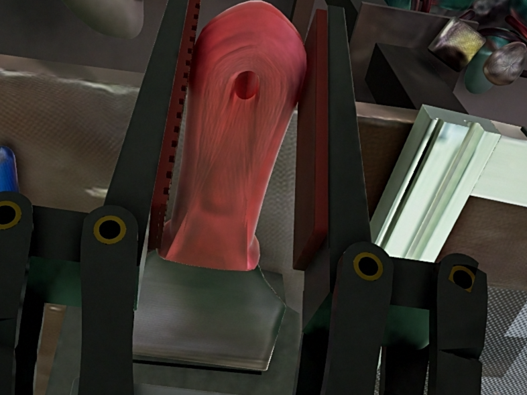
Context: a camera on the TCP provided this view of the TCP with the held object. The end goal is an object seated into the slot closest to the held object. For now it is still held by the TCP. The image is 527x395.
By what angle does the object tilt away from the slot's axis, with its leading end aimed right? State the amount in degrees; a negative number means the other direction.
0
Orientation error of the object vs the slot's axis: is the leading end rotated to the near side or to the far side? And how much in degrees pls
near side, 1 degree
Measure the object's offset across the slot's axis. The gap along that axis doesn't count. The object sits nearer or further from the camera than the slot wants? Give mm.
Nearer, 3 mm.
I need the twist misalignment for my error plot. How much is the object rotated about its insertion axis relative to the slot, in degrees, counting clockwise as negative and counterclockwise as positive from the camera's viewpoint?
-2°
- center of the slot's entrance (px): (180, 365)
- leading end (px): (183, 359)
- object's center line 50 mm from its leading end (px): (194, 310)
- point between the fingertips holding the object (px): (253, 28)
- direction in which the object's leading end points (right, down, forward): [-0.17, 0.67, 0.72]
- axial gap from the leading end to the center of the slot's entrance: 14 mm
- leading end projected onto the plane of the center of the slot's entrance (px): (180, 371)
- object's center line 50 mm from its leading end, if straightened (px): (194, 311)
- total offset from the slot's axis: 3 mm
